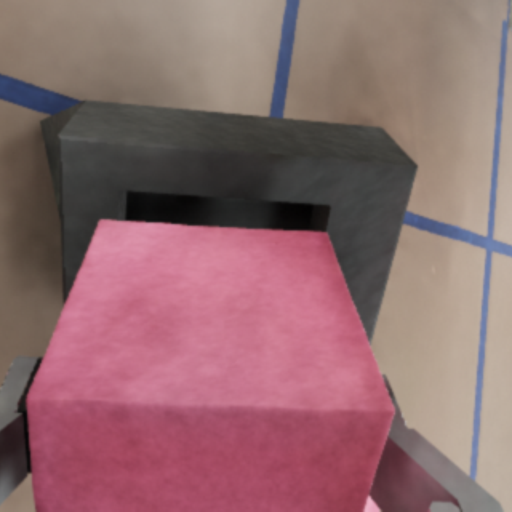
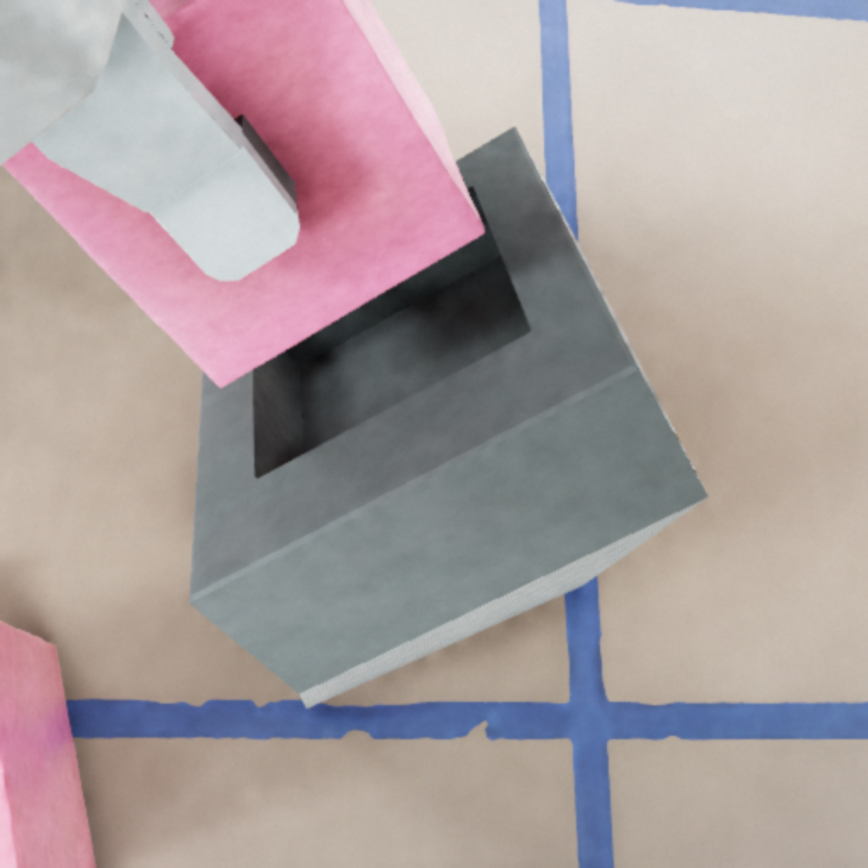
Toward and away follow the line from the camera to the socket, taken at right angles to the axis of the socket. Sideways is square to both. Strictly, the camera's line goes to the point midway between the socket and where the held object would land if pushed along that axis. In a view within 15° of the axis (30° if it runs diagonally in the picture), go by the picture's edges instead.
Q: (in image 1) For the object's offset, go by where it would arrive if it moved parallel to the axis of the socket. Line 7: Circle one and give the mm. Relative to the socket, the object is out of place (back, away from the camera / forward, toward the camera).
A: Forward, toward the camera, 4 mm
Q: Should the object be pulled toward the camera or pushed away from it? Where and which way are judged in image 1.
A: pushed
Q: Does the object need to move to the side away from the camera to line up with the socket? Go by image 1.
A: Yes
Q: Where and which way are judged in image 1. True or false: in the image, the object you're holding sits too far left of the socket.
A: True
